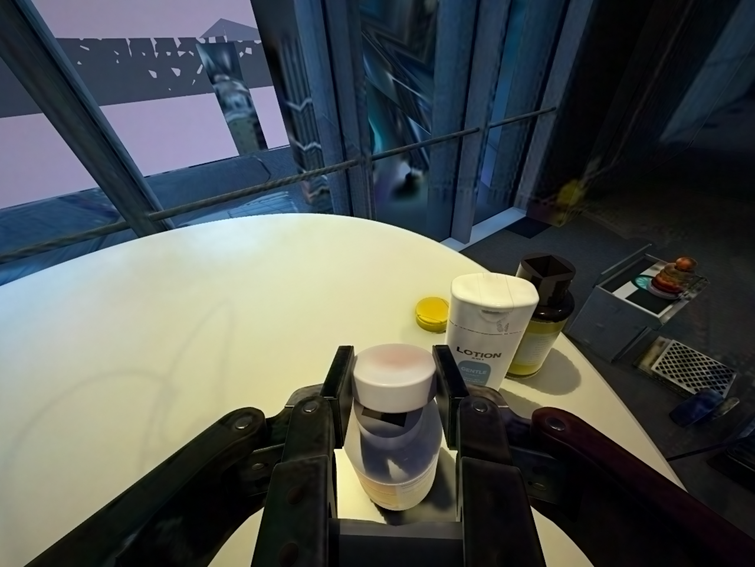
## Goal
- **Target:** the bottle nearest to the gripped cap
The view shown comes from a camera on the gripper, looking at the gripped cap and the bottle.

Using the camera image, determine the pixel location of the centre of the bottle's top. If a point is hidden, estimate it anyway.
(388, 399)
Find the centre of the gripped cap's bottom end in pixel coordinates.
(394, 385)
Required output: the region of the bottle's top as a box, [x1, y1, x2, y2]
[353, 368, 423, 437]
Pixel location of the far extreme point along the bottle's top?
(385, 368)
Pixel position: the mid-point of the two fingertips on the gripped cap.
(392, 363)
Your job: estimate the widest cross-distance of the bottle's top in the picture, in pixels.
70 px
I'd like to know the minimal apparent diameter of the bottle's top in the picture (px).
68 px
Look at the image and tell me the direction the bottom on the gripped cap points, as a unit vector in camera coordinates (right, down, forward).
[0.06, 0.98, 0.18]
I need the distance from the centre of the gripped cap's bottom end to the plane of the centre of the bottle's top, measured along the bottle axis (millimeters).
13.0 mm
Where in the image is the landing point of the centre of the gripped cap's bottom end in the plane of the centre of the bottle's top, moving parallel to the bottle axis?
(395, 398)
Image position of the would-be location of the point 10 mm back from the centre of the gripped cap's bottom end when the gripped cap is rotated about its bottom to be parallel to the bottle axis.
(393, 373)
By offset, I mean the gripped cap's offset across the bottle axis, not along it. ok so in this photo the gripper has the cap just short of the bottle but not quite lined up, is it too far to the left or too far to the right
too far to the right
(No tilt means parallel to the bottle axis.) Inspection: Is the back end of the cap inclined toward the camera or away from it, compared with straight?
The back end is inclined 29.3° away from the camera.
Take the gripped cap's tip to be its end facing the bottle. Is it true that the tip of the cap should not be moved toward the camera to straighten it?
Yes
